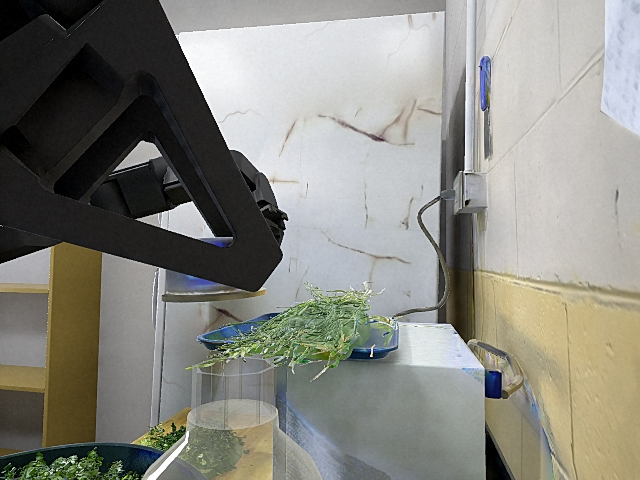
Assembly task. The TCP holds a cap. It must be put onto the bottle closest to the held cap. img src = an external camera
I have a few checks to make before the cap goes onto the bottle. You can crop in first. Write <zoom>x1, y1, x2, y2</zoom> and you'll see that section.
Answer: <zoom>110, 210, 300, 400</zoom>
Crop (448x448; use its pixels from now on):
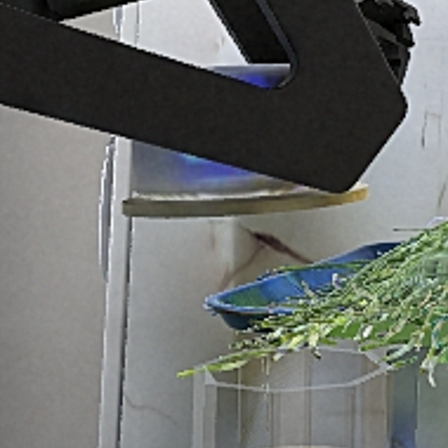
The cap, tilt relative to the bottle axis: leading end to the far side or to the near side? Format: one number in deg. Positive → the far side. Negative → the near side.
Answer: 0
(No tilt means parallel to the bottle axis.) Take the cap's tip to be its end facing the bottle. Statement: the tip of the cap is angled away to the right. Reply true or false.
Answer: true
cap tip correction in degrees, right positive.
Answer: -4
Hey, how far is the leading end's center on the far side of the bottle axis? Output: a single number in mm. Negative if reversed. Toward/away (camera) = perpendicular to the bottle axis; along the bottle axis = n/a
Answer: +7.6
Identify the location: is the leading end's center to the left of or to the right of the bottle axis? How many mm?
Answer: 6.3 mm left
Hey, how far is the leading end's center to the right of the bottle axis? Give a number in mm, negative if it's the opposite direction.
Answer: -6.3
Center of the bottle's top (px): [293, 366]
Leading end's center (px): [248, 203]
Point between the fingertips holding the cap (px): [349, 147]
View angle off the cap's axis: 85°
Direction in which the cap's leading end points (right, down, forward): [0.05, 1.00, -0.03]
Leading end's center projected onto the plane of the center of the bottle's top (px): [245, 355]
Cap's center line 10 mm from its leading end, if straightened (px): [250, 130]
